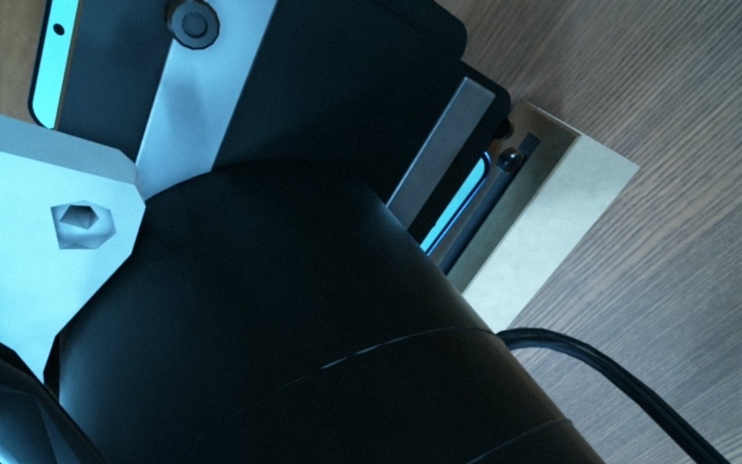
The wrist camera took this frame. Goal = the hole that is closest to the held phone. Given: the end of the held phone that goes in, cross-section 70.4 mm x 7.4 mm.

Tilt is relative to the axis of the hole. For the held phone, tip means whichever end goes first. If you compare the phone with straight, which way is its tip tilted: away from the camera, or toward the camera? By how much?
Away from the camera, 3 degrees
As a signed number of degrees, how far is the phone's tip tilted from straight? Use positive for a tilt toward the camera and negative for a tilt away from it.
-3°
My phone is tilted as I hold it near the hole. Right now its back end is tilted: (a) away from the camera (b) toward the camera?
b
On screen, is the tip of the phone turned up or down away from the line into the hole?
down
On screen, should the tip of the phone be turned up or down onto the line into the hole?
up
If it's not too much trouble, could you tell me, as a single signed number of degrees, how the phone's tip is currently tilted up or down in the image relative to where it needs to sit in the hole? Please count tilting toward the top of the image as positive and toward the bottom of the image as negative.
-3°
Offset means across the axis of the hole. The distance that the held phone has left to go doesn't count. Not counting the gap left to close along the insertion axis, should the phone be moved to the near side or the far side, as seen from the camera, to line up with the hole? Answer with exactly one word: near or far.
near
